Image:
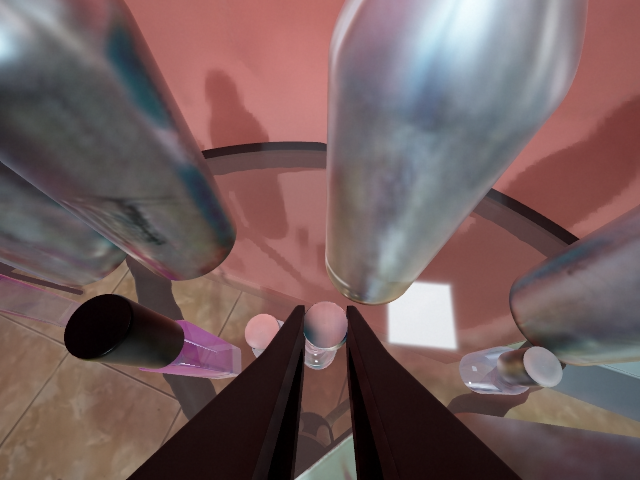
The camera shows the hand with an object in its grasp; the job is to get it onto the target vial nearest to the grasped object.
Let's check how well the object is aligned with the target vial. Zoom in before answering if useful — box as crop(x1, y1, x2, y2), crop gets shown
crop(290, 280, 390, 380)
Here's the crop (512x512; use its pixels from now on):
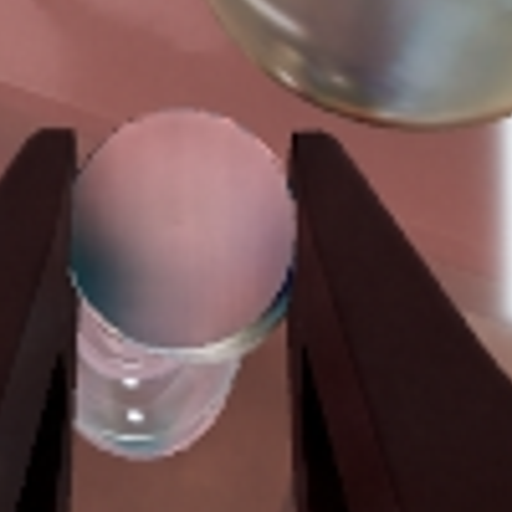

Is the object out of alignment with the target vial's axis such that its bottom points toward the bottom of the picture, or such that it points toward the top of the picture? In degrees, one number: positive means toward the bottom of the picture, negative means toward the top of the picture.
-5

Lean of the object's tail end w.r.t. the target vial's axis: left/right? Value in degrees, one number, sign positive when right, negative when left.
-6

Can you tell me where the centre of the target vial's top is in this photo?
(132, 297)

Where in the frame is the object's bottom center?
(203, 257)

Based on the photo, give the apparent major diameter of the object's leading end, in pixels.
206 px

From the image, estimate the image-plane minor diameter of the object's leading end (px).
196 px

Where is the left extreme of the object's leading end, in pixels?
(104, 258)

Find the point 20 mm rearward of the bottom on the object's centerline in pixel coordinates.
(181, 230)

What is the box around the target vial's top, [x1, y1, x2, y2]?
[69, 232, 196, 365]

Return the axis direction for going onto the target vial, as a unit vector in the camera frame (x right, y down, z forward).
[0.01, 0.46, 0.89]

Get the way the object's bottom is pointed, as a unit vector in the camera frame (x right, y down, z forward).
[0.11, 0.38, 0.92]

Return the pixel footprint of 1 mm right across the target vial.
10.3

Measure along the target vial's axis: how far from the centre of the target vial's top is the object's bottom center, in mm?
Hard to tell from nearly end-on: probably 15 to 31 mm. A side view would help.

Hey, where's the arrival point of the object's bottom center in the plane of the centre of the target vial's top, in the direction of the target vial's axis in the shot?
(199, 298)
